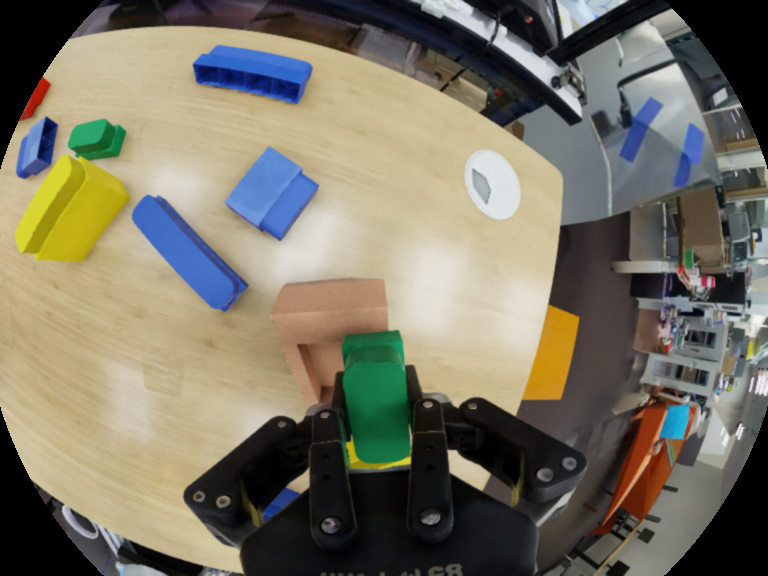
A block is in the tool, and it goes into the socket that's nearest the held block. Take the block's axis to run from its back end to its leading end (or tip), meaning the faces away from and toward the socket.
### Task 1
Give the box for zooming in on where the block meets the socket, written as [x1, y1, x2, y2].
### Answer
[260, 260, 490, 490]
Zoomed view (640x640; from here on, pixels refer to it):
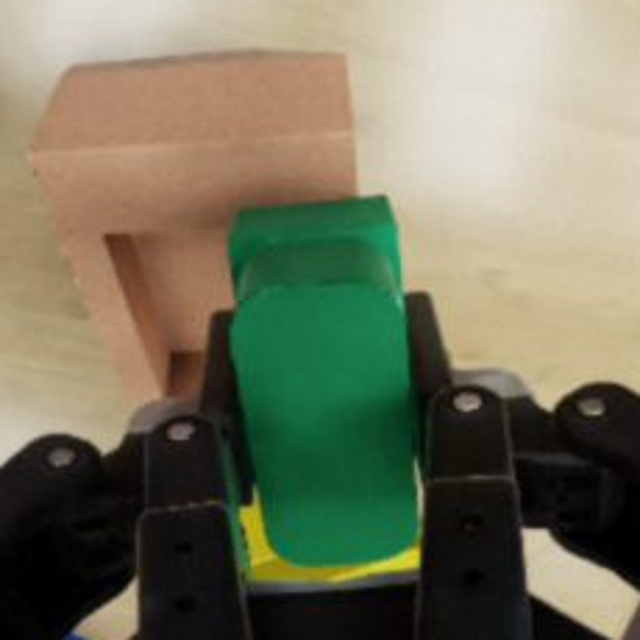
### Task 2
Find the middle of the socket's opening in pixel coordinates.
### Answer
[202, 326]
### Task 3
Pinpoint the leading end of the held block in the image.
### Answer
[327, 339]
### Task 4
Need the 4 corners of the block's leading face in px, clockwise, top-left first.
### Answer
[235, 208], [388, 193], [408, 449], [274, 461]
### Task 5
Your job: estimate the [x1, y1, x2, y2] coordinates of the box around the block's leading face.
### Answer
[235, 193, 408, 461]
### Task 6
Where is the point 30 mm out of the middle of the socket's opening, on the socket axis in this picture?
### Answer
[193, 431]
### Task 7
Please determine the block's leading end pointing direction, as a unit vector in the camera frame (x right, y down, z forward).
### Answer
[-0.04, -0.13, 0.99]
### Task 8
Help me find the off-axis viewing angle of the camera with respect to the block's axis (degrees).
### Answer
27 deg
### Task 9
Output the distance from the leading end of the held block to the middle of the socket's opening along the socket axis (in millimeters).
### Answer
15 mm
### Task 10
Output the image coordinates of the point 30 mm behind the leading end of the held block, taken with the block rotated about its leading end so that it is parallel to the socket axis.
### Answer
[334, 460]
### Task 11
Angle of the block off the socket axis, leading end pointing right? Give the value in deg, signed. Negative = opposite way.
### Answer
3
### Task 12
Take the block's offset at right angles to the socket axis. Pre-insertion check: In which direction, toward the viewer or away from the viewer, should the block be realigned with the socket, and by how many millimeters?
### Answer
Away from the viewer, 16 mm
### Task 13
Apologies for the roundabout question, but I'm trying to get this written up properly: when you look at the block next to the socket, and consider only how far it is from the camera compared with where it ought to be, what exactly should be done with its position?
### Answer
Move it farther from the camera
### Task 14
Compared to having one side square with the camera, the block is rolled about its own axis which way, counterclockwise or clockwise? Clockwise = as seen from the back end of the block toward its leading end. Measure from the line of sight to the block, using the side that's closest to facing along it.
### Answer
counterclockwise
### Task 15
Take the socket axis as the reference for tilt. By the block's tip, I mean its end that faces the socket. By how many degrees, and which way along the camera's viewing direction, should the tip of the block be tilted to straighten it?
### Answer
25° toward the camera
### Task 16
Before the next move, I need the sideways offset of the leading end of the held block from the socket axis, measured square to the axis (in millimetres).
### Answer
33 mm
